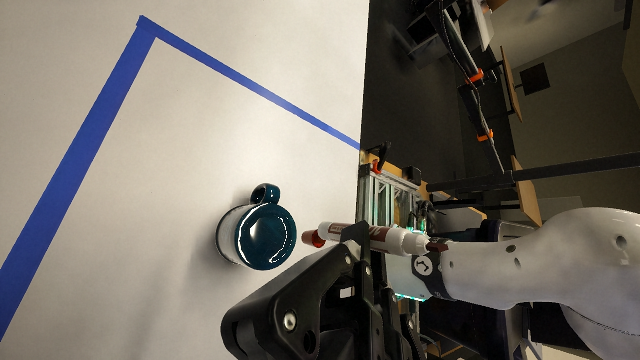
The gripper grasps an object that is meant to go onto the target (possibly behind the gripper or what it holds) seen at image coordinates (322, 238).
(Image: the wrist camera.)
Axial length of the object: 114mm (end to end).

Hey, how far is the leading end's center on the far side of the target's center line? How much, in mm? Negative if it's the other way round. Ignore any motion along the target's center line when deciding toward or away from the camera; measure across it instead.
0.2
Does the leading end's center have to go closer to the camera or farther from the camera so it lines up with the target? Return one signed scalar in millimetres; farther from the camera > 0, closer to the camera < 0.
-0.2
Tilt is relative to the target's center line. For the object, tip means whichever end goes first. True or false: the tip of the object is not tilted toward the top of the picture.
False
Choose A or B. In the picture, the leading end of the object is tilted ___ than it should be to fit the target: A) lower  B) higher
B
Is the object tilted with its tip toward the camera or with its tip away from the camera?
It's tilted 5° with its tip away from the camera.
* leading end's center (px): [325, 230]
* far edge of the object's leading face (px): [332, 230]
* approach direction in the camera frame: [-0.62, 0.17, 0.76]
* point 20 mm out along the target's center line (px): [336, 239]
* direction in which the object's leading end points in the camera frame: [-0.54, 0.12, 0.83]
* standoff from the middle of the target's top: 3.1 mm
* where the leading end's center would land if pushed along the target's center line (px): [323, 230]
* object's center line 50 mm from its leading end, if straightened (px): [364, 231]
